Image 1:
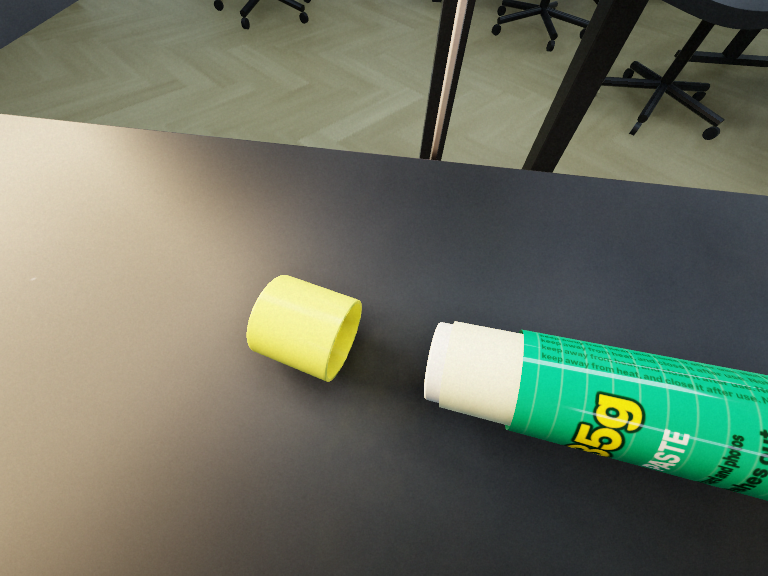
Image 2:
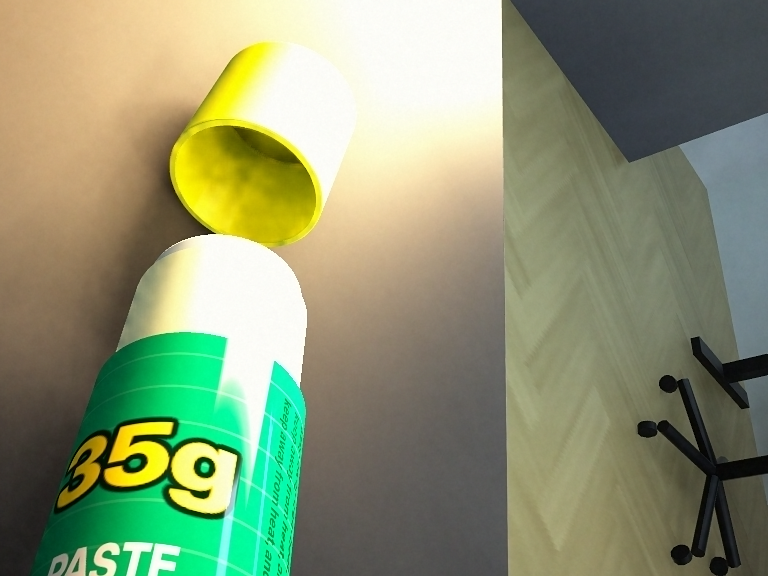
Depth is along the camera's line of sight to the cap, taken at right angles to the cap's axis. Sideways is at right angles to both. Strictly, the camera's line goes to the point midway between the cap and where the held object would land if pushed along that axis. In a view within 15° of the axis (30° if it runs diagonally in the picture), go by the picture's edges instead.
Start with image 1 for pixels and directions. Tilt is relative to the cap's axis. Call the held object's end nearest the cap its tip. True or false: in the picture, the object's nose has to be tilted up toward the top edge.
True
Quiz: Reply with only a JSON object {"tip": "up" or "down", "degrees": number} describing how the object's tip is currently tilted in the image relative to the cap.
{"tip": "down", "degrees": 7}
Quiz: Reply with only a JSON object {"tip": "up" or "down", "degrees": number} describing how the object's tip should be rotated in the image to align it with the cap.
{"tip": "up", "degrees": 7}
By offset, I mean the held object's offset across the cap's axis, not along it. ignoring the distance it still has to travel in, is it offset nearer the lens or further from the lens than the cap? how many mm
nearer the lens, 6 mm
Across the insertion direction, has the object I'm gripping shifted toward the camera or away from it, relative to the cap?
It has shifted toward the camera.
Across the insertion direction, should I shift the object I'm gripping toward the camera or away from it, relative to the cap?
I should shift it away from the camera.
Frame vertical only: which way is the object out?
Toward the top
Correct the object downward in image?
Yes
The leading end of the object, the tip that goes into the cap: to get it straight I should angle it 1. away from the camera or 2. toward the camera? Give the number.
2
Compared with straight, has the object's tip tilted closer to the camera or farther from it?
Farther from the camera.
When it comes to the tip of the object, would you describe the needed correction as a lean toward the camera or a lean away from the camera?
Toward
